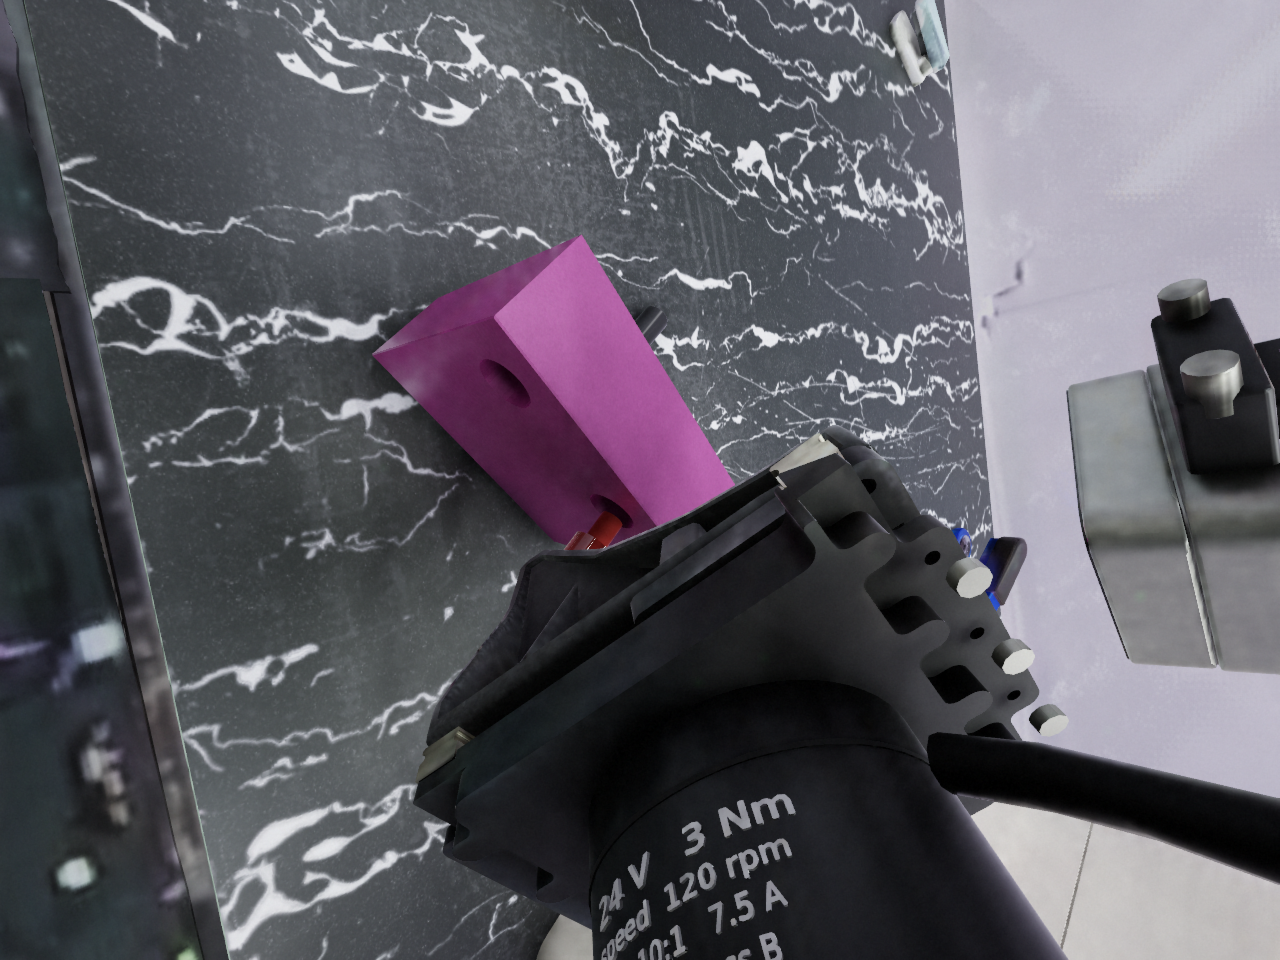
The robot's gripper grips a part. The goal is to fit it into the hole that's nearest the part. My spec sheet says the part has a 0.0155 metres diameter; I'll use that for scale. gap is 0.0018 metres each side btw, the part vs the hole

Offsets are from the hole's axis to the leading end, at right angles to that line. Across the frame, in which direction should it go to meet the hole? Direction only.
left
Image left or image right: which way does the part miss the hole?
Image right
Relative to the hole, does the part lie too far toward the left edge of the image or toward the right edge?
It lies too far toward the right edge.
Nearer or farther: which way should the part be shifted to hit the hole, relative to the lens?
Nearer
